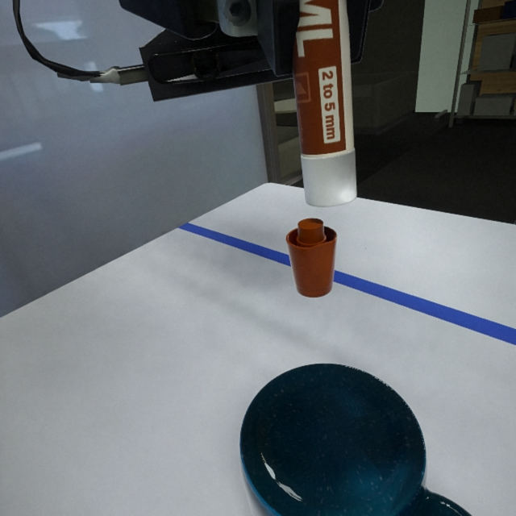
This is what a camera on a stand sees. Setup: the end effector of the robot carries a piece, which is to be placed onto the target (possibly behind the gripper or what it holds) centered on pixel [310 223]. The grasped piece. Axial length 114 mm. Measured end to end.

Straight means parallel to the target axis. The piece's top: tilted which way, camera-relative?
Away from the camera.
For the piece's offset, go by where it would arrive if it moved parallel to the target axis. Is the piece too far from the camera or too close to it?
Too far from the camera, by 3.6 mm.
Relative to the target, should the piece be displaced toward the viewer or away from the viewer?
Toward the viewer
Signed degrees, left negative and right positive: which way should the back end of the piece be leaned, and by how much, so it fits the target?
+2.8°
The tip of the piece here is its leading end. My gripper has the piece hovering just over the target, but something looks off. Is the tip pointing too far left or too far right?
Too far right.
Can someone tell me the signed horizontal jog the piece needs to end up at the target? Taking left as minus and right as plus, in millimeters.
-7.4 mm
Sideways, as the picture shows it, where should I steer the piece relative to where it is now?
Further left
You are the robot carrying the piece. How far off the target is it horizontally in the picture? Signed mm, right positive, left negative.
+7.4 mm
